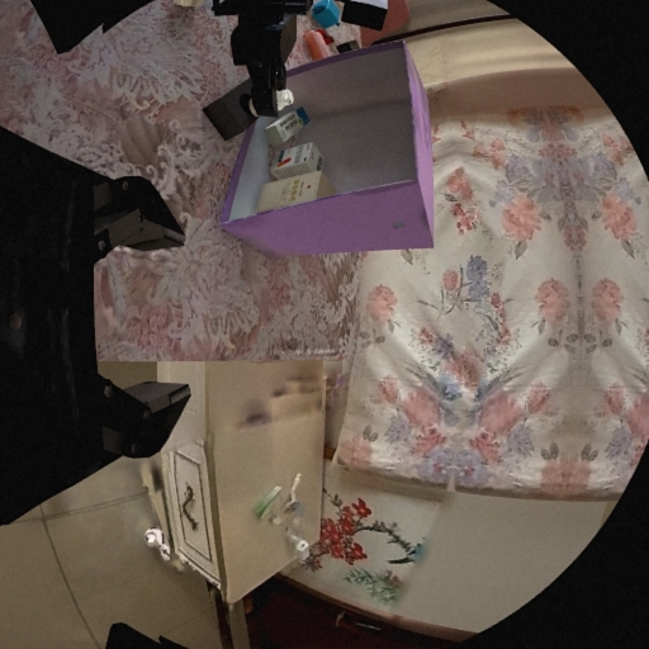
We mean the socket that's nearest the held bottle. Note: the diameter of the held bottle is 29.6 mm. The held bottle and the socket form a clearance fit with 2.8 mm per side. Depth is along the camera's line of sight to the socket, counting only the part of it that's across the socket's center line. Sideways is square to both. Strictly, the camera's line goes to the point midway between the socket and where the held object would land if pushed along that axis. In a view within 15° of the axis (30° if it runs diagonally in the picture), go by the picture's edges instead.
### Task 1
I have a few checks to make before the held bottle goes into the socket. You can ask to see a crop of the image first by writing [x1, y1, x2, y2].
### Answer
[180, 40, 310, 170]
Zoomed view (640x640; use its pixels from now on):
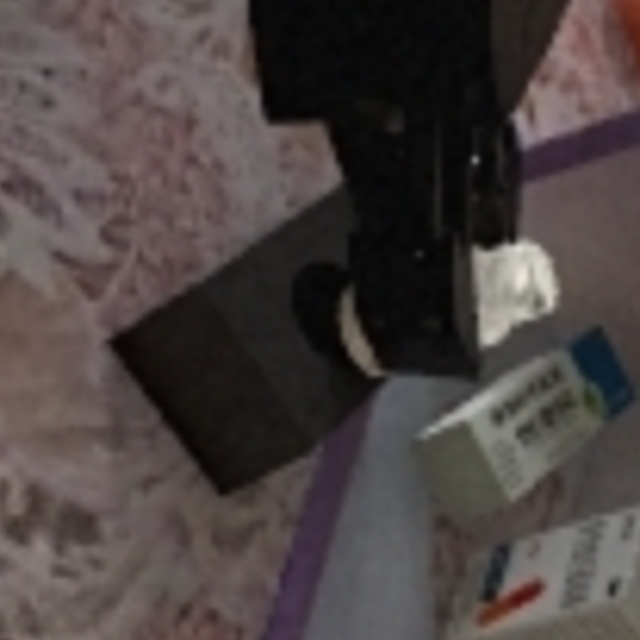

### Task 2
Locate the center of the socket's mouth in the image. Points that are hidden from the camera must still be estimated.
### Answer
[336, 314]

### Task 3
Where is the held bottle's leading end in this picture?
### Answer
[366, 331]

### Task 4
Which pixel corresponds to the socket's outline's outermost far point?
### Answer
[368, 298]

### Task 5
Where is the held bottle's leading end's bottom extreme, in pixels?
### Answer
[384, 376]

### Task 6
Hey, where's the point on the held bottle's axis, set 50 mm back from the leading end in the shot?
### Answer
[520, 281]

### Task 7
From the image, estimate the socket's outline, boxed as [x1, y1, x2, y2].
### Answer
[292, 260, 378, 369]

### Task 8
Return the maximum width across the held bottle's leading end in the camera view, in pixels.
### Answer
96 px

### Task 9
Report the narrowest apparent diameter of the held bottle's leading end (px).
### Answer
53 px

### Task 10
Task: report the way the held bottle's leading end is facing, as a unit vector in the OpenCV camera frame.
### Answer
[-0.91, -0.04, 0.40]

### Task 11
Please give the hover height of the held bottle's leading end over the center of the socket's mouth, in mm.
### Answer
3.4 mm

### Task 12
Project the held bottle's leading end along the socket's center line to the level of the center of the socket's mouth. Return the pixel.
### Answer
[357, 336]

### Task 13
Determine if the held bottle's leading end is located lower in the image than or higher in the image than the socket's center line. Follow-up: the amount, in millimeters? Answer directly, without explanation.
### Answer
lower, 8.7 mm

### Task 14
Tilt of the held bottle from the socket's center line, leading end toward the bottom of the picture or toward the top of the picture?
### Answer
up

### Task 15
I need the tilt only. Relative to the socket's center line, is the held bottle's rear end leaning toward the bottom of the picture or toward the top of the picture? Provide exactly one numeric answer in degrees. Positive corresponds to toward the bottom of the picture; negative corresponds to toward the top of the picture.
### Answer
7

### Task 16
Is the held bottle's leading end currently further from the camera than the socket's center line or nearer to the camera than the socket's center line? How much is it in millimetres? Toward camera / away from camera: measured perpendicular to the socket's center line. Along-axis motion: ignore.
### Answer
Can't tell exactly from this view: somewhere between 2.0 mm further and 15.0 mm further. I'd look again from closer, or from another side.
